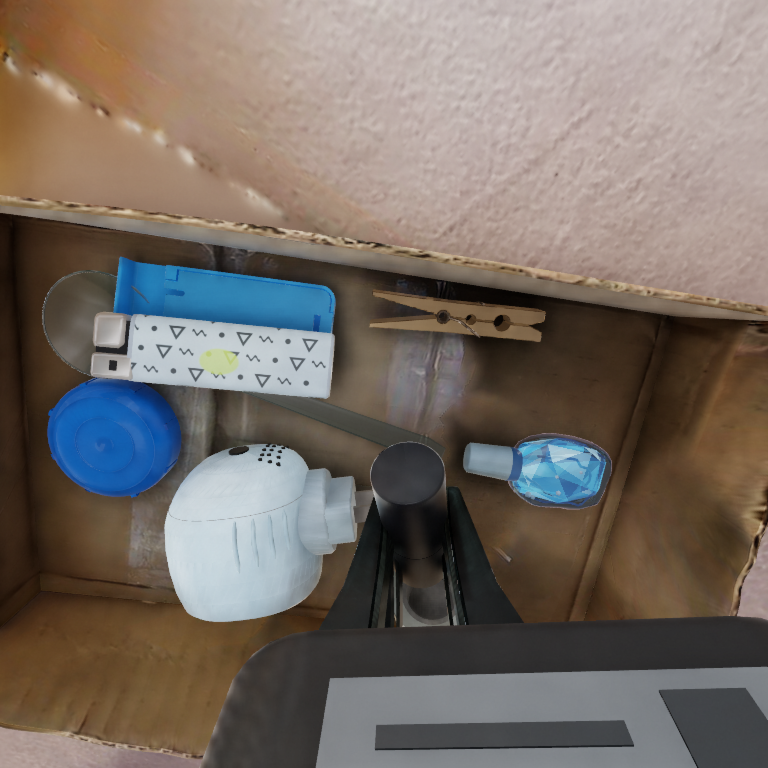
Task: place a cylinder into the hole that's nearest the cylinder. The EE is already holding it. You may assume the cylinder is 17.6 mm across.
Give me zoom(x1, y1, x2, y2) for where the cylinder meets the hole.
zoom(280, 400, 550, 670)
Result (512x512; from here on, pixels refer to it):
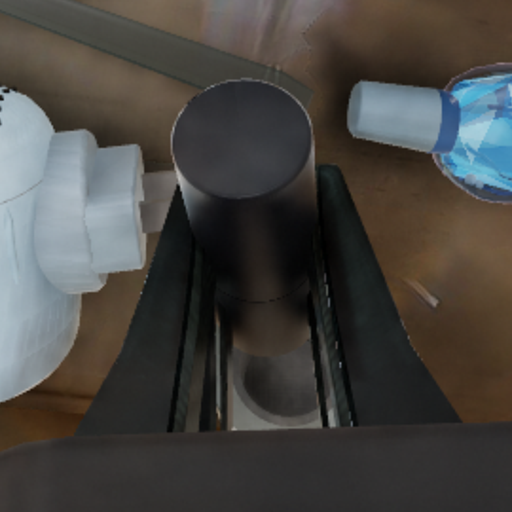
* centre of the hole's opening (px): (288, 364)
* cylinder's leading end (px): (267, 303)
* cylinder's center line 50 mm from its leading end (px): (241, 138)
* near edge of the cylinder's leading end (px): (274, 358)
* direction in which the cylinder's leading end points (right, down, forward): [0.12, 0.68, 0.73]
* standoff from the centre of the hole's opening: 30.4 mm
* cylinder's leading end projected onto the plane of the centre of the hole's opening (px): (277, 371)
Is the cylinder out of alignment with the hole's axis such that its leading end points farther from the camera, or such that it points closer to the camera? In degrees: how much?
farther, 1°
